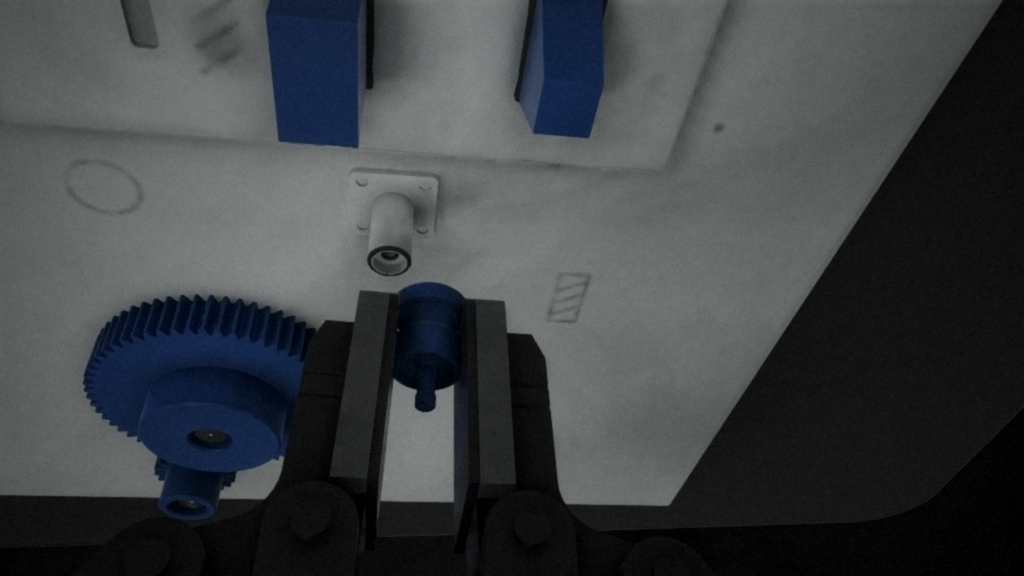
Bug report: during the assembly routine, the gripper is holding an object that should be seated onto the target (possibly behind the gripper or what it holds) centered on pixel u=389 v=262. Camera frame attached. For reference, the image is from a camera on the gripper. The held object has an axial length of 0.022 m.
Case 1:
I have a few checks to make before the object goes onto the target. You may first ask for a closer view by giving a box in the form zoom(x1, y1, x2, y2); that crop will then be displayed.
zoom(320, 150, 610, 440)
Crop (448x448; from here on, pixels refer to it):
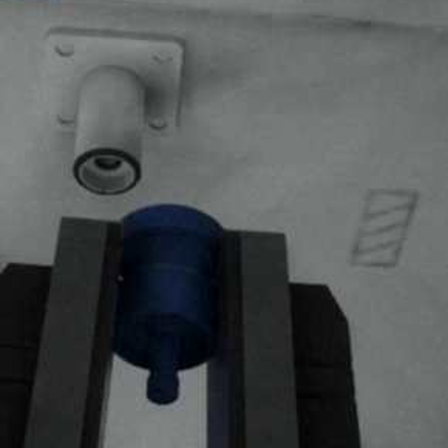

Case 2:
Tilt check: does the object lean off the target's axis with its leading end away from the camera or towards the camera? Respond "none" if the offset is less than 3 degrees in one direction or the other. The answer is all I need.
none

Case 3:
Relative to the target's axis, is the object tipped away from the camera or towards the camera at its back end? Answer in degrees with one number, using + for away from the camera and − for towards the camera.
1

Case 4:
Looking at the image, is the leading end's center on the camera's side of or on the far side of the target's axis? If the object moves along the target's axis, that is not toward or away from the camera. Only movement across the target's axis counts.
Camera's side

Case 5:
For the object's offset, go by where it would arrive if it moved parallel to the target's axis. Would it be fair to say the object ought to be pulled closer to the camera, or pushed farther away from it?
pushed

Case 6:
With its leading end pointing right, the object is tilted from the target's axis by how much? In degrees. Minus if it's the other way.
1
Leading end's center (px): [169, 238]
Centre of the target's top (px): [107, 174]
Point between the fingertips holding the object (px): [166, 324]
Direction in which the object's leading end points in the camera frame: [-0.03, -0.77, 0.63]
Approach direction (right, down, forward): [-0.05, -0.76, 0.65]

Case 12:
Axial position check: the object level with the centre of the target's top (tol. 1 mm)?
No
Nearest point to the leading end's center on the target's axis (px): [101, 244]
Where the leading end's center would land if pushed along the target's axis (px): [171, 168]
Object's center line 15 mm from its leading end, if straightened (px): [167, 344]
